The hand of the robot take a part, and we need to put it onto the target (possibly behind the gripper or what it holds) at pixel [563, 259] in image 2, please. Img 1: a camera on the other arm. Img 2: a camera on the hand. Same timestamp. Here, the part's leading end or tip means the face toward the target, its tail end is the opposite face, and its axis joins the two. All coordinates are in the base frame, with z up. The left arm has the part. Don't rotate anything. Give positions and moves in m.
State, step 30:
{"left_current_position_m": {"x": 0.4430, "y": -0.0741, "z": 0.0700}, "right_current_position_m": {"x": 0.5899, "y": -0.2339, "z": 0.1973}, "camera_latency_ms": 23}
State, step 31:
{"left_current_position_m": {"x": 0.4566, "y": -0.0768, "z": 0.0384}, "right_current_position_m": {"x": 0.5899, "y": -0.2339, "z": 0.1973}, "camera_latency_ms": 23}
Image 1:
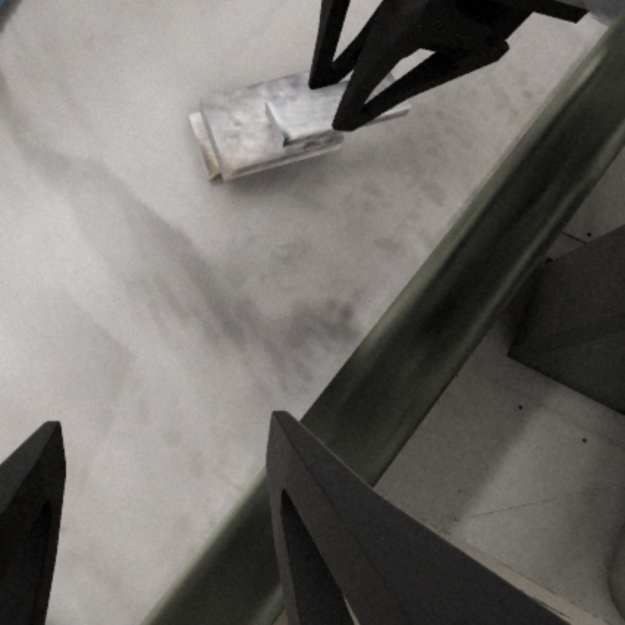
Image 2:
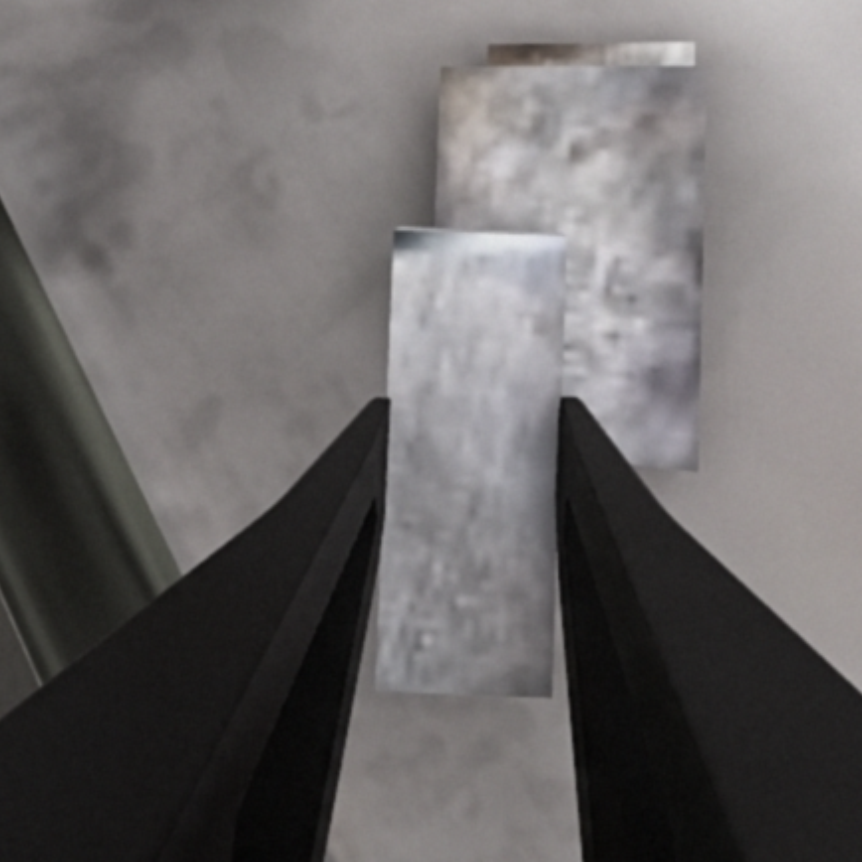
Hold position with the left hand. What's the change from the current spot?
{"x": 0.0000, "y": 0.0000, "z": 0.0000}
